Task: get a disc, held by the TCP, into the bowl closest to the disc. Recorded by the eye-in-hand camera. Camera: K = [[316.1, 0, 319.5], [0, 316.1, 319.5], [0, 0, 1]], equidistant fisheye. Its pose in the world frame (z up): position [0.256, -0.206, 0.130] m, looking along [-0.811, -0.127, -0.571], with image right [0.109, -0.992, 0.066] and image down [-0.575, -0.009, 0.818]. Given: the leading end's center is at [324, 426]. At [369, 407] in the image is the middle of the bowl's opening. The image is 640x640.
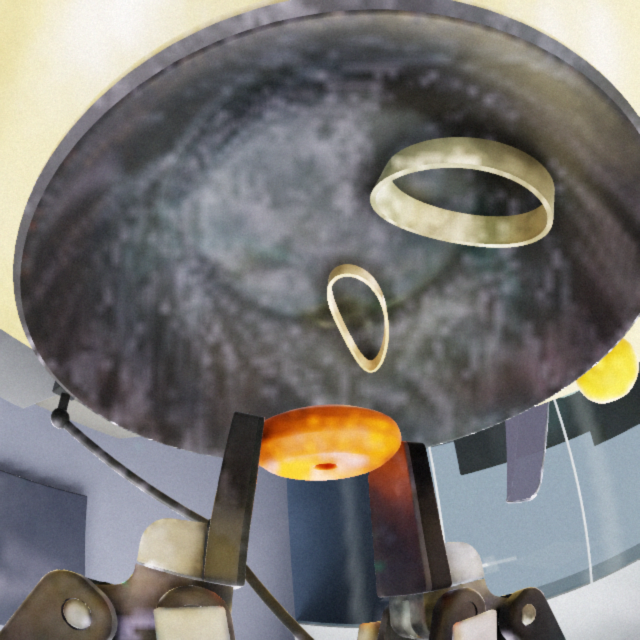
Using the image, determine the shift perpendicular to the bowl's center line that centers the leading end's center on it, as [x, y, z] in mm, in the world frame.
[2.1, -12.3, 0.0]
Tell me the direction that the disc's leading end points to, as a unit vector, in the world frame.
[-0.12, -0.03, -0.99]
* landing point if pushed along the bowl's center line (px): [323, 412]
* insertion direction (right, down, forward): [-0.07, -0.82, 0.57]
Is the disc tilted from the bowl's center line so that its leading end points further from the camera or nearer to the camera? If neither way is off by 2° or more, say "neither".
further
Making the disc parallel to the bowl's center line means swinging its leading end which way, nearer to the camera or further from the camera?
nearer
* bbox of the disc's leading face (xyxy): [263, 399, 385, 446]
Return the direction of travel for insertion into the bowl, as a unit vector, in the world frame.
[0.00, 0.00, -1.00]
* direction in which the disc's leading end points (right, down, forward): [-0.05, -0.74, 0.67]
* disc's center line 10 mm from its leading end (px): [326, 462]
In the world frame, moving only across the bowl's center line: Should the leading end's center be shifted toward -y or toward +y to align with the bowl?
-y
